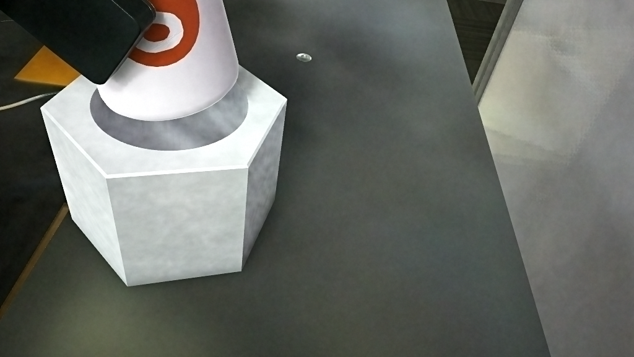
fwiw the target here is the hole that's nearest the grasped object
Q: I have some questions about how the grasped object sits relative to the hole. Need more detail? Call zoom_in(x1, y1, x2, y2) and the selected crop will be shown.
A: zoom_in(10, 0, 330, 320)
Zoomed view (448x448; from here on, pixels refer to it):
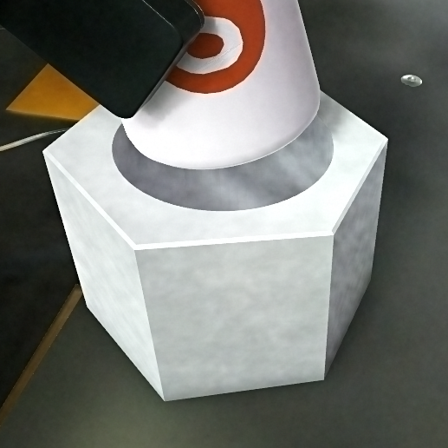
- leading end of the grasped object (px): (229, 120)
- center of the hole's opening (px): (227, 142)
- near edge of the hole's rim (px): (231, 211)
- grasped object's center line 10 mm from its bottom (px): (214, 71)
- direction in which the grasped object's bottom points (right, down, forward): [0.06, 0.73, 0.68]
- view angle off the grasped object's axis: 60 deg
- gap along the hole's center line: 4.4 mm
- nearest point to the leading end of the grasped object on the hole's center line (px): (225, 122)
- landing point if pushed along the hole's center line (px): (230, 140)
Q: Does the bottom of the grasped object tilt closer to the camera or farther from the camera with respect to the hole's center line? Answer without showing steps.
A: closer
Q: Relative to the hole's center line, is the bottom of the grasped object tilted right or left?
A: right
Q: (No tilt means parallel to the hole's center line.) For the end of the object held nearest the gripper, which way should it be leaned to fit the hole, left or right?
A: right
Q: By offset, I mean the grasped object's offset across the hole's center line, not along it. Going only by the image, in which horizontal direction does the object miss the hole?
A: Rightward
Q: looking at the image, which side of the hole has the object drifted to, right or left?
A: right
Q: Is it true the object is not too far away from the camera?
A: No
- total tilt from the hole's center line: 12 deg
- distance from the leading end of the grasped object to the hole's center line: 0.9 mm
